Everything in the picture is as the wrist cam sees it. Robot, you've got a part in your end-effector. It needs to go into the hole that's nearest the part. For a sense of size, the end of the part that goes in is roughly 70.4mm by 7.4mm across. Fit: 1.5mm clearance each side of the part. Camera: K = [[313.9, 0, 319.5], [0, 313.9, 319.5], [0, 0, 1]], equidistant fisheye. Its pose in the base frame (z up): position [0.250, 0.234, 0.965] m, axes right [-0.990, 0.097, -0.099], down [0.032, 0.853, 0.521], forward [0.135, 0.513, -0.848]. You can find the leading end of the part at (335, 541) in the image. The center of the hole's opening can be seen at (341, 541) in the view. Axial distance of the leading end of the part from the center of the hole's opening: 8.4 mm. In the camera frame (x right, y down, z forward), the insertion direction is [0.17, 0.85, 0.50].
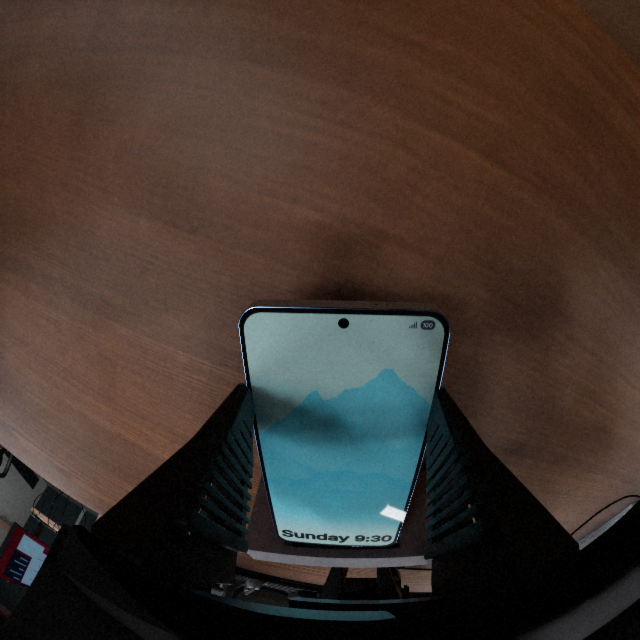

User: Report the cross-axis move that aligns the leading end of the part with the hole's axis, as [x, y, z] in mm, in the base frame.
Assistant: [-2.1, -0.2, -2.3]
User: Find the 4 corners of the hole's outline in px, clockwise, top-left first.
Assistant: (285, 531), (400, 533), (401, 548), (283, 545)
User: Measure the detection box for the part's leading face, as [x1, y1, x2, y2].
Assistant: [282, 531, 388, 547]
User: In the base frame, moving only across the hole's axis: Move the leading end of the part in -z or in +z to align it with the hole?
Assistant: -z
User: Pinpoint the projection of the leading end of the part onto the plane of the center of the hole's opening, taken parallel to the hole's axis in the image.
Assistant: (337, 545)
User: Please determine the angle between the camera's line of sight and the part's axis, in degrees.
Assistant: 28 degrees
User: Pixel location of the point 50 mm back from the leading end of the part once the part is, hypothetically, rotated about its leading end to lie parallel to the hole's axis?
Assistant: (321, 509)
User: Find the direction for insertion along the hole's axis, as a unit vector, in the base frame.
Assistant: [-0.08, 1.00, 0.00]
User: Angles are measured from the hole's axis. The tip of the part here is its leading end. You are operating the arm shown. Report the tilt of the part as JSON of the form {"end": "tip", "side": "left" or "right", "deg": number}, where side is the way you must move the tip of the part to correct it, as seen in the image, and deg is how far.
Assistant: {"end": "tip", "side": "right", "deg": 12}
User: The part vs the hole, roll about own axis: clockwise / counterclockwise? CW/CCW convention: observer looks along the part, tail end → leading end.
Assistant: Counterclockwise
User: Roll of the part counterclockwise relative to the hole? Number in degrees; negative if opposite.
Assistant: +2
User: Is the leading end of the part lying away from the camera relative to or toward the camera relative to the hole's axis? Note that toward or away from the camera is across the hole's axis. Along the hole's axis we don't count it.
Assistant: Toward
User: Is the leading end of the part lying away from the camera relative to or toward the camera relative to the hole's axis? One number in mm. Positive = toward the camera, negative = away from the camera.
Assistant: +1.2
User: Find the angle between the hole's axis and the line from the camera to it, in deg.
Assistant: 20 degrees
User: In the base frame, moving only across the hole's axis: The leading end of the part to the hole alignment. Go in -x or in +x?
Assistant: -x
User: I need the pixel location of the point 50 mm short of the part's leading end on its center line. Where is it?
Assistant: (338, 495)
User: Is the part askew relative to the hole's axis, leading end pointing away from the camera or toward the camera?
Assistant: Toward
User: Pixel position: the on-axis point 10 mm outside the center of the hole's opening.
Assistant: (339, 536)
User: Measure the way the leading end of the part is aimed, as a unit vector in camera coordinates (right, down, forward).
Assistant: [0.01, 0.93, 0.37]
